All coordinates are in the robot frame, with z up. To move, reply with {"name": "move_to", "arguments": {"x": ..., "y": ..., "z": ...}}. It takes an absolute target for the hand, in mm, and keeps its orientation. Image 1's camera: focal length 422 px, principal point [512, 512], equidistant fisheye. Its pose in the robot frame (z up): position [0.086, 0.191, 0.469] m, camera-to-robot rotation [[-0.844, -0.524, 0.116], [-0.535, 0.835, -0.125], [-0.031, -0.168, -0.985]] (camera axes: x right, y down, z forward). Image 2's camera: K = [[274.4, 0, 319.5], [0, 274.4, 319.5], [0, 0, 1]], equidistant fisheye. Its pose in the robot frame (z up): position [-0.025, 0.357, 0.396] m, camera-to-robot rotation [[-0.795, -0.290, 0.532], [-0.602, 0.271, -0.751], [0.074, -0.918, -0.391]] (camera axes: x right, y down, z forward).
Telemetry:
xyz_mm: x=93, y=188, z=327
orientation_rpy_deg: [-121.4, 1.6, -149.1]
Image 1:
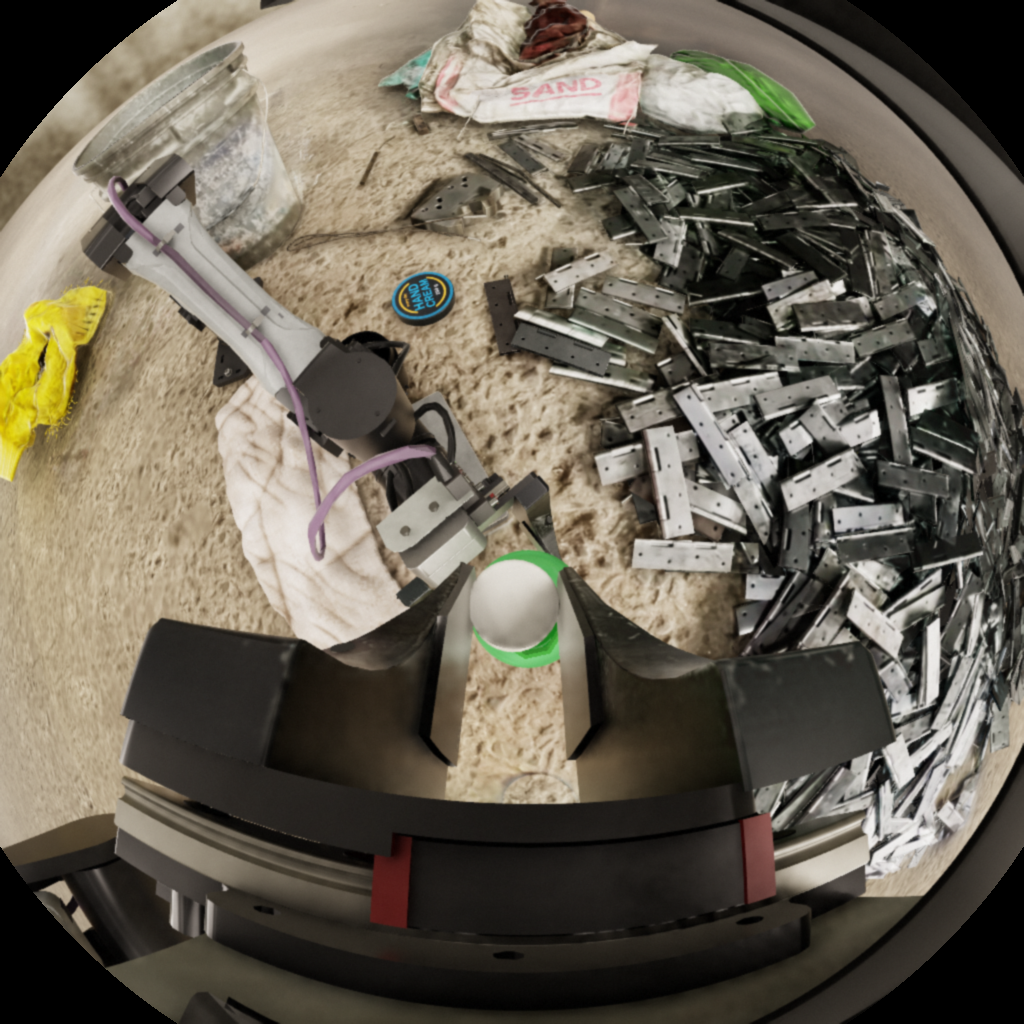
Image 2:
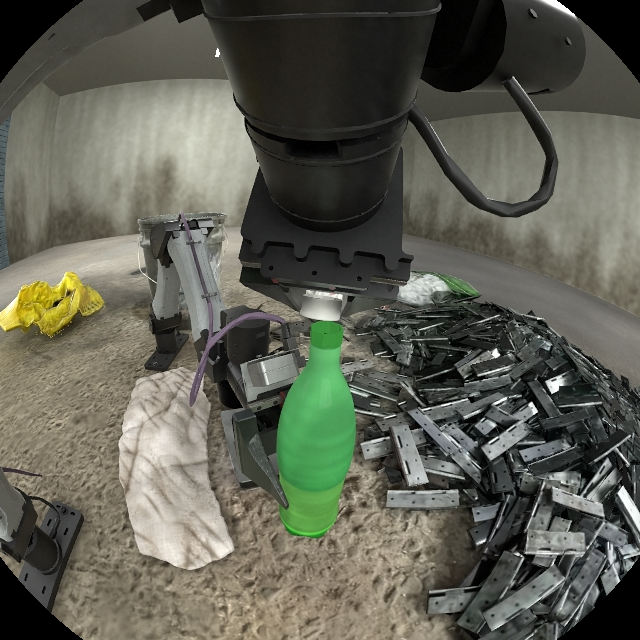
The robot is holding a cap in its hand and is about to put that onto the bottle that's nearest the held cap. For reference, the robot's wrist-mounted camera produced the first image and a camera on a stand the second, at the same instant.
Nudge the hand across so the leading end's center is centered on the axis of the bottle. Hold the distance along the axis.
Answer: {"name": "move_to", "arguments": {"x": 84, "y": 190, "z": 327}}
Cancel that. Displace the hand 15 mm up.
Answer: {"name": "move_to", "arguments": {"x": 93, "y": 188, "z": 342}}
